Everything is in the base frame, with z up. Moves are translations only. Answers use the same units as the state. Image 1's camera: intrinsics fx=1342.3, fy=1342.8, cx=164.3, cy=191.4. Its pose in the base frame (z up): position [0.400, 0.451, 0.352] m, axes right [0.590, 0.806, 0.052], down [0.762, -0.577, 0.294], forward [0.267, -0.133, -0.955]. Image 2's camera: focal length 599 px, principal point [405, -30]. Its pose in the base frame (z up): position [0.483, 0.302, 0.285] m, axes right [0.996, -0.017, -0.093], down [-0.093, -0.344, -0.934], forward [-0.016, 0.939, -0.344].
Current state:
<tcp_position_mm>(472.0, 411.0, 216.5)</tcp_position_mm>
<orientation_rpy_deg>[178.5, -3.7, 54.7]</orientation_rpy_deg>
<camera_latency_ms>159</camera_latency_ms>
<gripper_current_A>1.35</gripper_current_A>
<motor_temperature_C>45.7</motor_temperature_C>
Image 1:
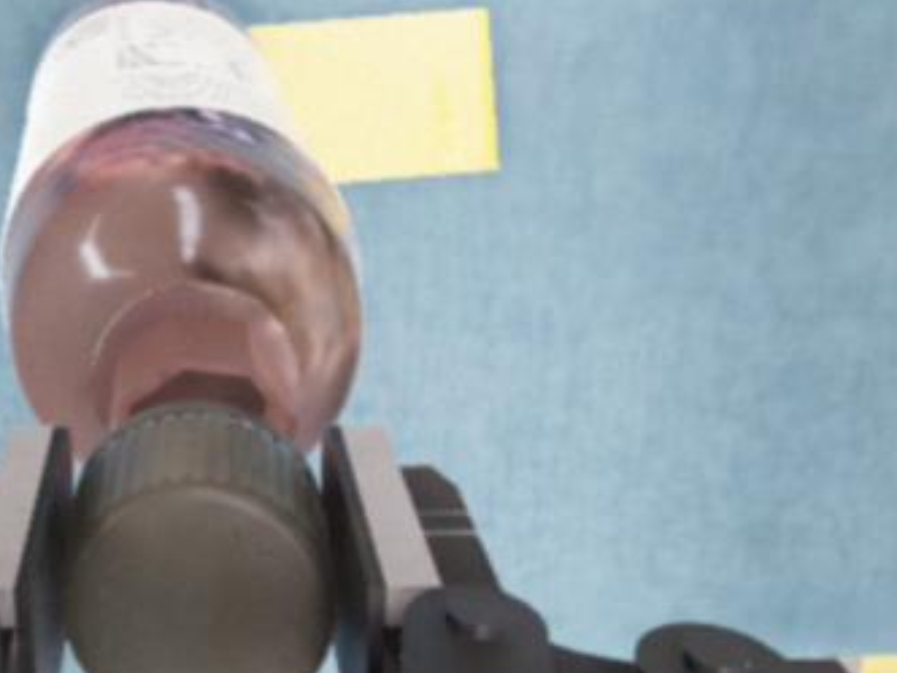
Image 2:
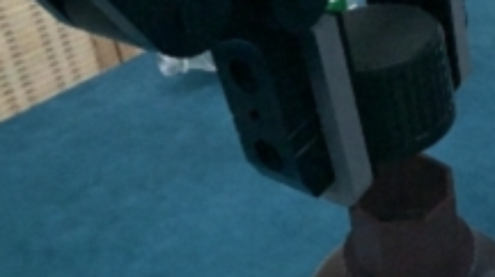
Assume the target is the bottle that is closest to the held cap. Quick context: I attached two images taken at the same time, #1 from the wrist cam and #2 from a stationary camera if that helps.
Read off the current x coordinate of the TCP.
472.0
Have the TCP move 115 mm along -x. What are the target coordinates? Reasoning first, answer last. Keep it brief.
Now at (472.0, 411.0, 216.5)
Move by (-115.0, 0.0, 0.0)
x: 472.0 - 115.0 = 357.0
y: 411.0 + 0.0 = 411.0
z: 216.5 + 0.0 = 216.5
So: (357.0, 411.0, 216.5)
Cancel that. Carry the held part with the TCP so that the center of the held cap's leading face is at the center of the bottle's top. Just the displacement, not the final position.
(1.7, 1.5, -19.7)
